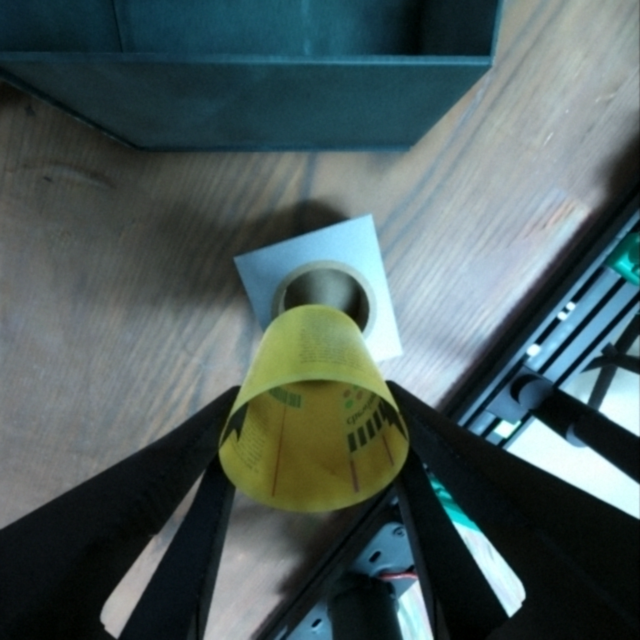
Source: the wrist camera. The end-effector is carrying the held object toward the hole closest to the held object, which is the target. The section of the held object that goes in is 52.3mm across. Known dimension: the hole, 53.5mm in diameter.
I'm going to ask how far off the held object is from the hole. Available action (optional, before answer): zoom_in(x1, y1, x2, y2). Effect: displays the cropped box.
zoom_in(180, 220, 510, 550)
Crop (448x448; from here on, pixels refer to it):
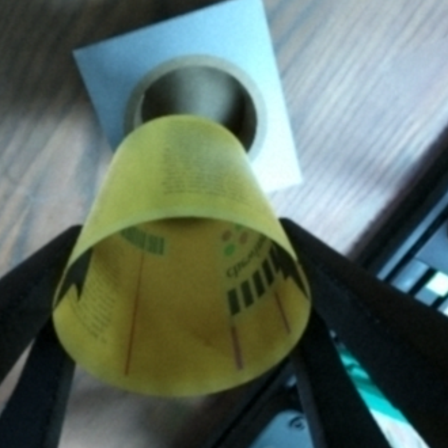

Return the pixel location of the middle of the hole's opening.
(196, 126)

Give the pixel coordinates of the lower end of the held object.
(180, 172)

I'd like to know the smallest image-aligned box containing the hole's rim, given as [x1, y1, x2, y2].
[134, 65, 257, 181]

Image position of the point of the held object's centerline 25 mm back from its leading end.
(181, 210)

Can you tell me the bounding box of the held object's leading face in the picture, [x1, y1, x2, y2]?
[117, 114, 241, 221]

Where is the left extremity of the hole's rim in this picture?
(134, 131)

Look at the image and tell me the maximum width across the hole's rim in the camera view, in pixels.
124 px

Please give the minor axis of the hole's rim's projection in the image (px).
116 px

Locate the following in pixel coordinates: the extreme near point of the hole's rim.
(191, 63)

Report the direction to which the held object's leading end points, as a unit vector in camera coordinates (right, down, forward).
[-0.04, -0.38, 0.92]

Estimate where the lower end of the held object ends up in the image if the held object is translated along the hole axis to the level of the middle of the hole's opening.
(180, 155)

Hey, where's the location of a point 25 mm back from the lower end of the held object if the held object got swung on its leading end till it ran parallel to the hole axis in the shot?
(180, 202)

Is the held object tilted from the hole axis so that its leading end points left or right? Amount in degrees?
0°

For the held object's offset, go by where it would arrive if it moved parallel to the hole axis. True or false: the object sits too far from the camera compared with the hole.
True

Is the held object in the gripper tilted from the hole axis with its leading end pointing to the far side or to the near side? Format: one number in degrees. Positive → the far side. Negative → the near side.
-6
